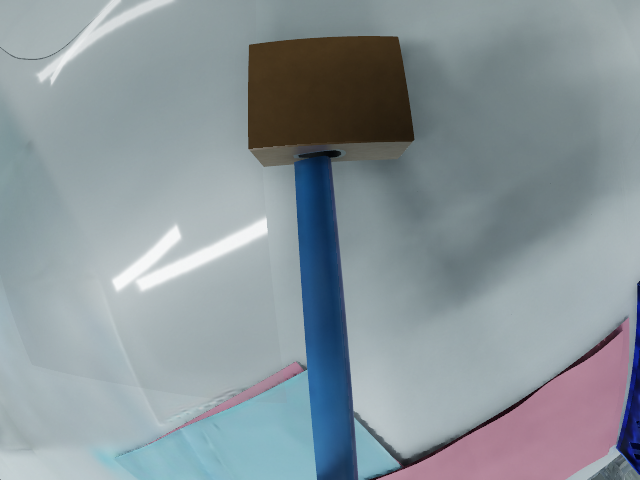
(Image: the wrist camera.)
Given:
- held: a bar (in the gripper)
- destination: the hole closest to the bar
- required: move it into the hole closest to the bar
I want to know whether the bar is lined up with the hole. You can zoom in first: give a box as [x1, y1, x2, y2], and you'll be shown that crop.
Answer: [240, 110, 390, 260]
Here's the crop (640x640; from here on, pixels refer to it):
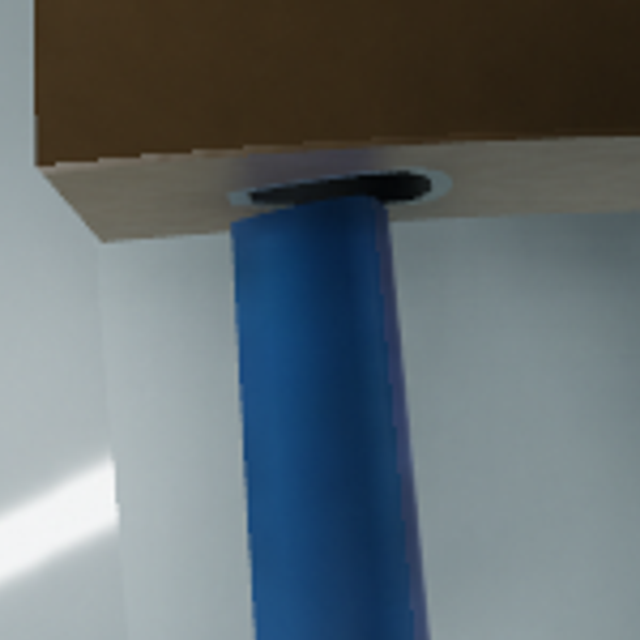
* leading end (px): (310, 222)
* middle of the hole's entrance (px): (340, 191)
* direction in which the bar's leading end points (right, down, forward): [-0.08, -0.96, 0.27]
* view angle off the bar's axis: 61 deg
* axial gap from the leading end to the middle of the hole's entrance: 1.9 mm
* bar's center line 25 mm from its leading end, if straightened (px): (328, 521)
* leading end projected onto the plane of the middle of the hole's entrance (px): (309, 200)
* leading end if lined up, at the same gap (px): (342, 214)
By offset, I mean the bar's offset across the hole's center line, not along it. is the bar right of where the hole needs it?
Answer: no
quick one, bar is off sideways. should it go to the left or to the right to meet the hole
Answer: to the right
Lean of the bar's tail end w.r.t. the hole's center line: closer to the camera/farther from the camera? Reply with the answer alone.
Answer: closer
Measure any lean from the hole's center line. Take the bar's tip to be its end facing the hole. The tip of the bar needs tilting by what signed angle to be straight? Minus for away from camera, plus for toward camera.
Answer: +15°
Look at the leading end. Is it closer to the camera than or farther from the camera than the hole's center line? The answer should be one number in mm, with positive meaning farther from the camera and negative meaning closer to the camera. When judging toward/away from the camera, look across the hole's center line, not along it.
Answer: 2.2
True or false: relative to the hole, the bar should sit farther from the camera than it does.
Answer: False
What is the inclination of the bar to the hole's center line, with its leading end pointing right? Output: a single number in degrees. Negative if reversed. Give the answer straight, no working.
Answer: -1
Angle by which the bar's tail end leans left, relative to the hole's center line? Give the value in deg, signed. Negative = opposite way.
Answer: -1
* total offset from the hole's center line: 3.4 mm
